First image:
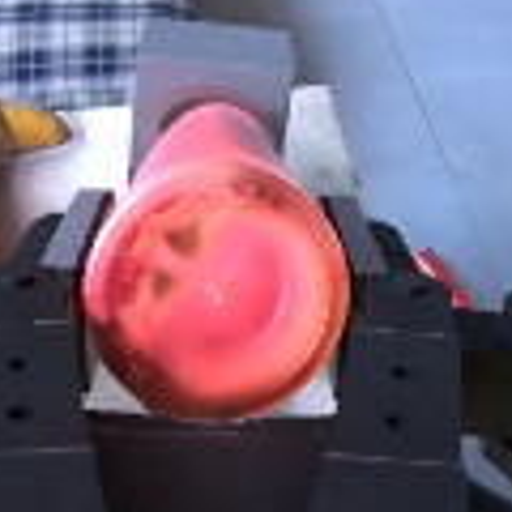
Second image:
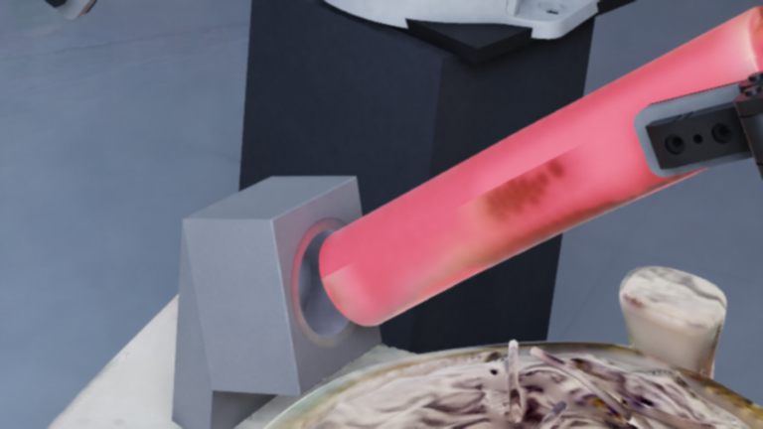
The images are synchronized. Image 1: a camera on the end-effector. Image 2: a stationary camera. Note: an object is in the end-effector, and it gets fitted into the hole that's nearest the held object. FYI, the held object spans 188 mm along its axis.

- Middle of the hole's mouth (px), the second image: [329, 283]

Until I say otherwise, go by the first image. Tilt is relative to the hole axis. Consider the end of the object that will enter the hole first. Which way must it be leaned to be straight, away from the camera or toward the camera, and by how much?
Toward the camera, 24.3°

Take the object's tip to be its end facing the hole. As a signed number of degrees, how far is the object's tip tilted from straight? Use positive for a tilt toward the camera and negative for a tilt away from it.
-24.3°
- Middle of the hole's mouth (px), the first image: [207, 143]

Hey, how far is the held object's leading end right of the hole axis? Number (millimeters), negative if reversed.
4

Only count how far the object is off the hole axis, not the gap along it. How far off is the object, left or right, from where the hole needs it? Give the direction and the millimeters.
4 mm right
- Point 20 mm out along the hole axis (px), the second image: [376, 285]
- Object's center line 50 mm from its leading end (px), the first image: [218, 171]
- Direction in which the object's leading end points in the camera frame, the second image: [-0.70, 0.38, 0.61]
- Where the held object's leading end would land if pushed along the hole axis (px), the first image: [217, 143]
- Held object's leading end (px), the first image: [217, 154]
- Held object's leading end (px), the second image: [355, 279]
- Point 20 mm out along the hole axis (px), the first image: [206, 171]
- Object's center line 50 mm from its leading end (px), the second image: [455, 226]
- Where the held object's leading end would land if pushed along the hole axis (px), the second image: [334, 279]
